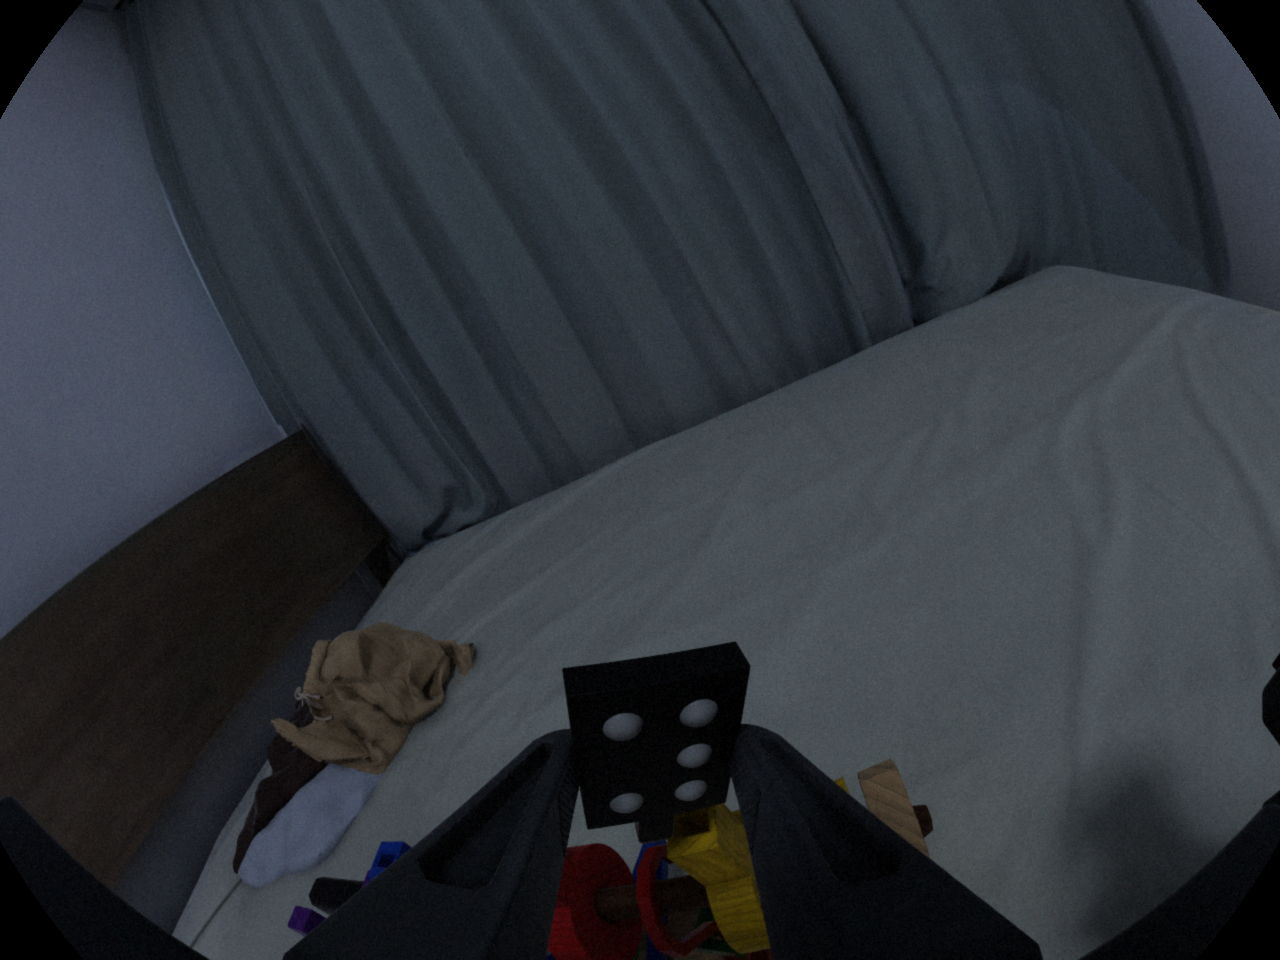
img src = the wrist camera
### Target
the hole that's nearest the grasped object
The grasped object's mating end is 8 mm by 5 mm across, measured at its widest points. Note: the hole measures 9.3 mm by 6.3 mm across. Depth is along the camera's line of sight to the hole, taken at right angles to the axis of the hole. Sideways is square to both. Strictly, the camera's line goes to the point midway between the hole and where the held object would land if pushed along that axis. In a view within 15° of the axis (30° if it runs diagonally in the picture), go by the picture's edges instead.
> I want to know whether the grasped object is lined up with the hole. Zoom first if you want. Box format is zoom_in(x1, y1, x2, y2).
zoom_in(550, 720, 790, 960)
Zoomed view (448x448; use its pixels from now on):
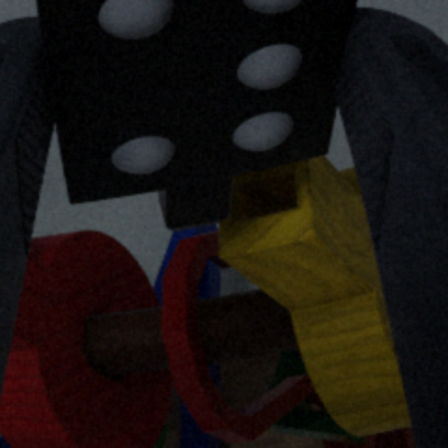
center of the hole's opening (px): (262, 194)
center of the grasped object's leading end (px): (193, 218)
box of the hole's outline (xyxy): [229, 165, 297, 222]
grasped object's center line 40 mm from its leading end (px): (197, 28)
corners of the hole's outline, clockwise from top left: (229, 181), (294, 165), (297, 206), (230, 222)
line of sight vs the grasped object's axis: 28°
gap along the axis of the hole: 14.0 mm
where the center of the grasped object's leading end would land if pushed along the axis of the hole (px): (240, 256)
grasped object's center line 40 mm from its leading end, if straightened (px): (15, 54)

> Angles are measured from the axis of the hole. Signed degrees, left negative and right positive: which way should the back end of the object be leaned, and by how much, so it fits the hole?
-22°

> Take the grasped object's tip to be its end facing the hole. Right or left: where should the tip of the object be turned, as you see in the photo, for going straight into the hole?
right

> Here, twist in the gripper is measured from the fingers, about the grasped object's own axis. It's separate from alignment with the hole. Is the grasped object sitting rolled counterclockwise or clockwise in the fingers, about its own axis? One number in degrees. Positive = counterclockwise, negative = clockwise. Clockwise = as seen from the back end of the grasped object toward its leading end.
13

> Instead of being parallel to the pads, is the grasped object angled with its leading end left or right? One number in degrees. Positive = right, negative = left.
0

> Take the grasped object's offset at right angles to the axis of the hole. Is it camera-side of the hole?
Yes.

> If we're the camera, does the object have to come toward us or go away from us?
away from us

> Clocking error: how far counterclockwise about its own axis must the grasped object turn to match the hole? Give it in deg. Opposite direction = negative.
-14

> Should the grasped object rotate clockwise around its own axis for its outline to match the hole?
yes
